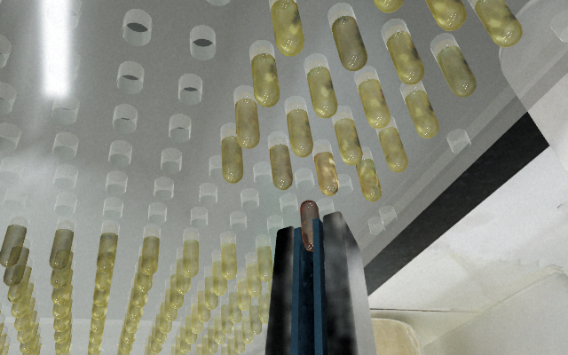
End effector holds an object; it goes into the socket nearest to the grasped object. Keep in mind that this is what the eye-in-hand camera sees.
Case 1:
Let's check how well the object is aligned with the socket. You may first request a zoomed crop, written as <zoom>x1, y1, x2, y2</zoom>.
<zoom>260, 160, 370, 270</zoom>
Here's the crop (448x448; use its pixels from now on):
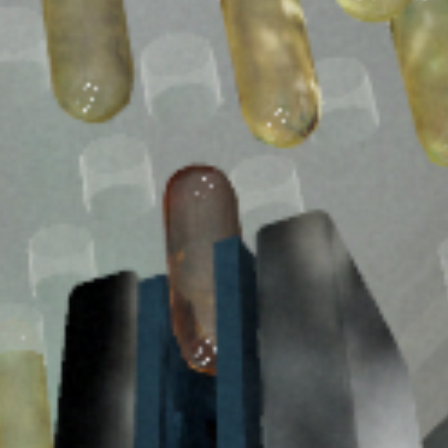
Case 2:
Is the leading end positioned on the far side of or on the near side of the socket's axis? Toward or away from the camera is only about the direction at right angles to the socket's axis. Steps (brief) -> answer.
Leading end at (196, 172), socket at (184, 105)
Gap along the axis ≈ 8.0 mm
Pushed straight in, it lands at (183, 95)
Its miss has a component of 10.3 px to the near side
Scale that way ≈ 6.82 px/mm
Offset = 10.3 / 6.82 = 1.5 mm
Final answer: near side
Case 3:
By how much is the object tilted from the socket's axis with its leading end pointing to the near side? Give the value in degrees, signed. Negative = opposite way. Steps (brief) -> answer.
If it were straight, the object would be seen about 57° from end-on
It's seen about 49° from end-on
Its tail end leans 57 - 49 = 8° to the near side, so its leading end points to the far side
Final answer: -8
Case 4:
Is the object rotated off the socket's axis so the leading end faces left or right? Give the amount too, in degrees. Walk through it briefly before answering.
Leading end at (196, 172)
10 mm back along its center line: (206, 267)
If it were straight, that would be at (214, 276)
The difference has a component of 6.0 px left
At about 12.68 px/mm, that's 6.0 / 12.68 = 0.5 mm
Its tail end leans asin(0.5 / 10) = 3° that way, so its leading end points right
Final answer: right, 3°
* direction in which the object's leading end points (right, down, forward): [-0.04, -0.71, 0.70]
